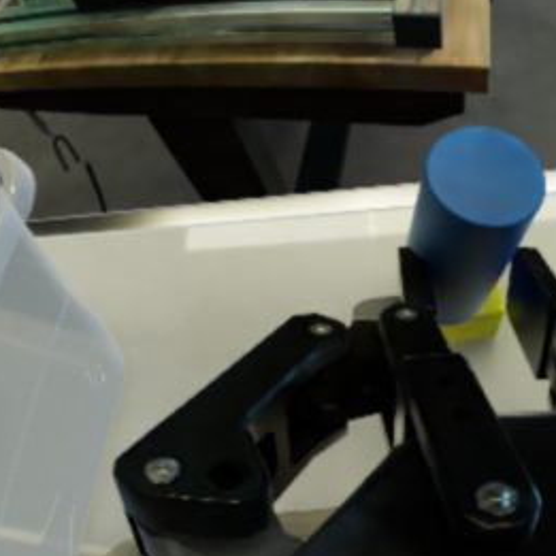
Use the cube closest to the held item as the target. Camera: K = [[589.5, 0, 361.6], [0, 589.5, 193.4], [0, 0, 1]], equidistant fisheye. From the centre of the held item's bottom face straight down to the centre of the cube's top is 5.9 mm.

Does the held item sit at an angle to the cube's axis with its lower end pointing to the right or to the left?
Left

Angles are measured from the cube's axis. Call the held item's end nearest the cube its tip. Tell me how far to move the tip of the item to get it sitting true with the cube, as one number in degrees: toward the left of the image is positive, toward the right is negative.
-9.8°

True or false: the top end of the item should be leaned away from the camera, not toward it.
False

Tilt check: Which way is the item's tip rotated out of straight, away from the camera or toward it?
The tip is rotated 4.0° toward the camera.

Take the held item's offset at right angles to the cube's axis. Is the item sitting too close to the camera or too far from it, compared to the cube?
Too close

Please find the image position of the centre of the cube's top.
[457, 279]

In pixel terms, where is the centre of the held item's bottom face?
[444, 282]

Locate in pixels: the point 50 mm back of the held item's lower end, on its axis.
[480, 198]

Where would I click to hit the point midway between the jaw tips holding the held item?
[464, 277]

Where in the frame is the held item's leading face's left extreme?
[398, 277]

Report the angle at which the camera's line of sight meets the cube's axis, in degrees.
22.4°

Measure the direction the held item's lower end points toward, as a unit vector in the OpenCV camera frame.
[-0.06, 0.55, 0.83]

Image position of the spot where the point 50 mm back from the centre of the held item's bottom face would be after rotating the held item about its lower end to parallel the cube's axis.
[446, 207]

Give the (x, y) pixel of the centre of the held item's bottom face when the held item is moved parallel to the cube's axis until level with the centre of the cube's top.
[444, 289]

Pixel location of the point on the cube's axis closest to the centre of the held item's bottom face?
[457, 272]

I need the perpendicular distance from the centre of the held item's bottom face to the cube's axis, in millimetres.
5.7 mm
